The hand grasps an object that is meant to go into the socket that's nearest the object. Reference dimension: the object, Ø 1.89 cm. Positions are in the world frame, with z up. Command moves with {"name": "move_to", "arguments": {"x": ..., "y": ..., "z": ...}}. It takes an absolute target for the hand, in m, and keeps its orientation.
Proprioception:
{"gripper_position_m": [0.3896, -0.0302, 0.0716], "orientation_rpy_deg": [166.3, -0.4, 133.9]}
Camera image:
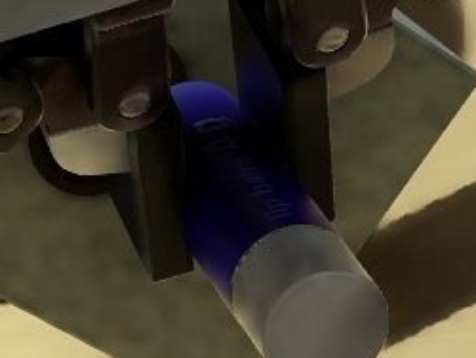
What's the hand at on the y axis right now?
-0.0302
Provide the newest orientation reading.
[166.3, -0.4, 133.9]
